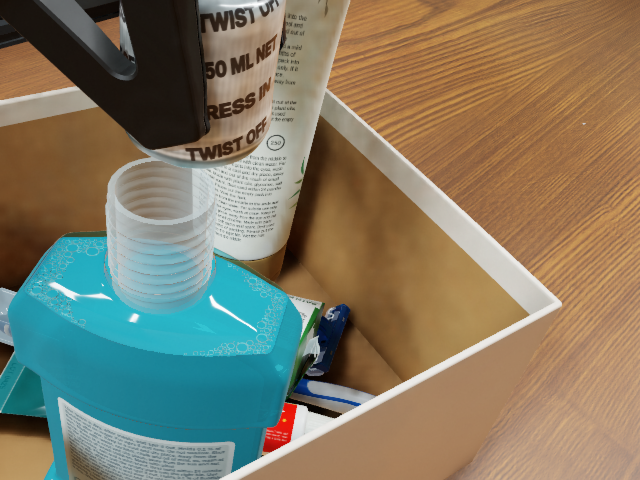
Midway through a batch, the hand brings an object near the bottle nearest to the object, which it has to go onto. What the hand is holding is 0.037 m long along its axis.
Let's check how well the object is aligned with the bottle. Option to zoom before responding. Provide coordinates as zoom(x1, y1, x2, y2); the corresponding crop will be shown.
zoom(0, 0, 390, 390)
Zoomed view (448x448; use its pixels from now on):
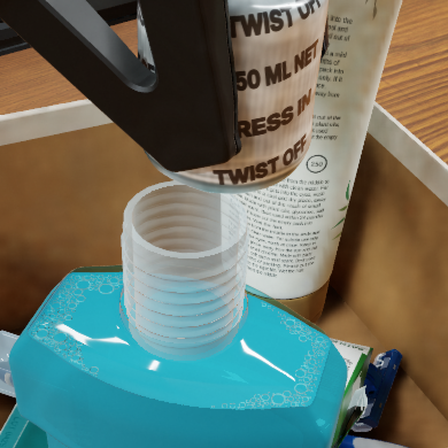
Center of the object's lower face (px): (223, 146)
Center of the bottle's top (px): (186, 217)
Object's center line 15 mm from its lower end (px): (228, 78)
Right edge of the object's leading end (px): (304, 152)
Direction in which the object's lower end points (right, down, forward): [-0.18, 0.71, 0.68]
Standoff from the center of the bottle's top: 11.3 mm
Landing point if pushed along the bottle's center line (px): (221, 192)

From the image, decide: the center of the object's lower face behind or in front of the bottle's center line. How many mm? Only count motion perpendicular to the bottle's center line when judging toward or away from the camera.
8.3 mm behind

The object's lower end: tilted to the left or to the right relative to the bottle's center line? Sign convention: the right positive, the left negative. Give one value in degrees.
-1
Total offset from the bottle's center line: 10.6 mm
